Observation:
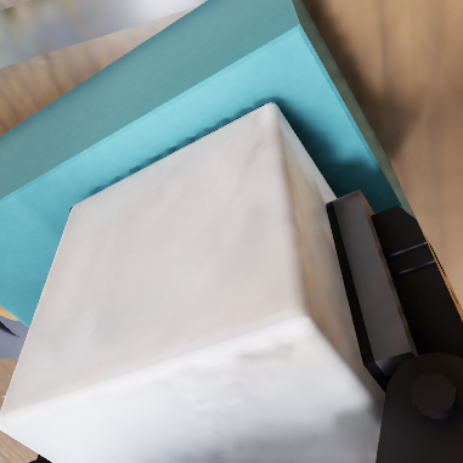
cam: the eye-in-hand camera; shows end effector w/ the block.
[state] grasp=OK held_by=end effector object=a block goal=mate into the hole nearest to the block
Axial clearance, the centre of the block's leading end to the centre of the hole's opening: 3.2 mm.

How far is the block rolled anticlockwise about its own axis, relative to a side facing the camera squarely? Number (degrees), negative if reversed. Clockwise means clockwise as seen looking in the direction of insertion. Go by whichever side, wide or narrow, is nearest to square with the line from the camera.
+31

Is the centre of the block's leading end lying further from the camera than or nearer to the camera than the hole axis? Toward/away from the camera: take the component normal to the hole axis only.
nearer

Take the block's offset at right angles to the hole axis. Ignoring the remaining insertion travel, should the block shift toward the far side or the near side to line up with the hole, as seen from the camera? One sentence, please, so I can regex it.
It should shift toward the far side.

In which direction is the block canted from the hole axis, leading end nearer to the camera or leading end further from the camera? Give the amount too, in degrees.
1° nearer
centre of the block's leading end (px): x=226, y=233
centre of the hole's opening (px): x=226, y=240
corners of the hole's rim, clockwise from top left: x=66, y=209, x=273, y=99, x=382, y=269, x=193, y=336
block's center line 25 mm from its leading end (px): x=227, y=319
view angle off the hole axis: 43°
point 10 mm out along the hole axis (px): x=226, y=269
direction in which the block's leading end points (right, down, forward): [0.08, -0.60, 0.79]
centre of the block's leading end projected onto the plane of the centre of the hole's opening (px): x=226, y=224
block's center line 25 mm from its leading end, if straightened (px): x=227, y=317
